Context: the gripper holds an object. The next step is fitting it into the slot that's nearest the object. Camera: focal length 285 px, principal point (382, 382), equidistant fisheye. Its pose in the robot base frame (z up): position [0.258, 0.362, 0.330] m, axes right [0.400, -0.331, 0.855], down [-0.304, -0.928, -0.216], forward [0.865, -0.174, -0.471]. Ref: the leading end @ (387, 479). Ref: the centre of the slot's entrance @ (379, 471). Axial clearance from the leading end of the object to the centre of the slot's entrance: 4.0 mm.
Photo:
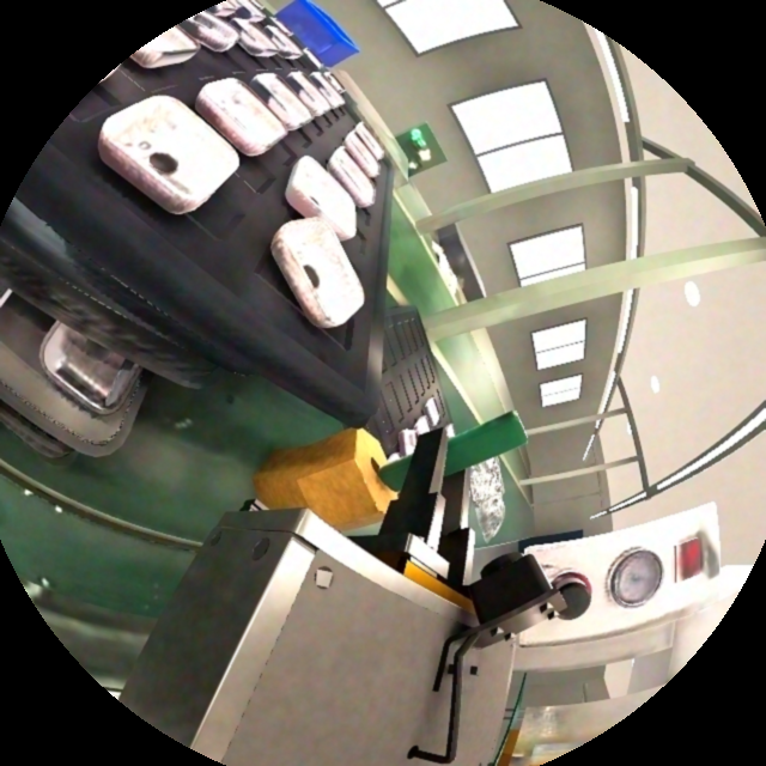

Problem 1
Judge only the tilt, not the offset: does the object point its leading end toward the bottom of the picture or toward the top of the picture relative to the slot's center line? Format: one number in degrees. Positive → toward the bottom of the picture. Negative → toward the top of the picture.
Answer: -1
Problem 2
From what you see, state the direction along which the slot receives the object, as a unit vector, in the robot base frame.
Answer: [-0.33, -0.12, -0.94]
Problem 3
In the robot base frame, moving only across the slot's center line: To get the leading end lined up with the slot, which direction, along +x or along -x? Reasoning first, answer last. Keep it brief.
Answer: Move toward the bottom of the picture ≈ -6.4 mm, along [-0.39, -0.89, 0.25]
Move to the far side ≈ 3.6 mm, along [0.86, -0.45, -0.25]
x: -6.4 × -0.39 + 3.6 × 0.86 = 5.6 mm
Answer: +x
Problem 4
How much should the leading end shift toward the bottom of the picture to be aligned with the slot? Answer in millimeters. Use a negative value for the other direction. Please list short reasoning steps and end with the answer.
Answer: Leading end at (387, 479), slot at (379, 471)
Gap along the axis ≈ 4.0 mm
Pushed straight in, it lands at (381, 481)
Its miss has a component of 10.3 px toward the bottom of the picture
Scale that way ≈ 1.62 px/mm
Offset = 10.3 / 1.62 = 6.4 mm
Answer: -6.4
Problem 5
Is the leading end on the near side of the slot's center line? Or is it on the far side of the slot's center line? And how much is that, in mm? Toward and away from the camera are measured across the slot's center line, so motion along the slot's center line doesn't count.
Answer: Hard to tell from this view: probably between 12.0 mm to the near side and 1.0 mm to the near side. A closer look or another angle would help.
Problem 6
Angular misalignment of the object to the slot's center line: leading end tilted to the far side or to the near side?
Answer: far side
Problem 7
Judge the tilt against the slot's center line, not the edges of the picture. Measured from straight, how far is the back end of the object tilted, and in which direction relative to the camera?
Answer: 14°, toward the camera
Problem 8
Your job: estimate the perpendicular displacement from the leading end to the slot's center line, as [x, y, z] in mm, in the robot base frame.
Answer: [5.6, 4.1, -2.5]
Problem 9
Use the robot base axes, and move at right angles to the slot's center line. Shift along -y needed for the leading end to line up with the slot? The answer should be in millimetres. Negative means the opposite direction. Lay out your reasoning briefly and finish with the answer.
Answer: Move toward the bottom of the picture ≈ -6.4 mm, along [-0.39, -0.89, 0.25]
Move to the far side ≈ 3.6 mm, along [0.86, -0.45, -0.25]
y: -6.4 × -0.89 + 3.6 × -0.45 = 4.1 mm
Answer: -4.1
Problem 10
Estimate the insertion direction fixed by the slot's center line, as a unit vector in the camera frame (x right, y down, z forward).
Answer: [-0.89, 0.41, 0.17]
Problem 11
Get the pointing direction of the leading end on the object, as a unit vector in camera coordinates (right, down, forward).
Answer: [-0.81, 0.43, 0.40]
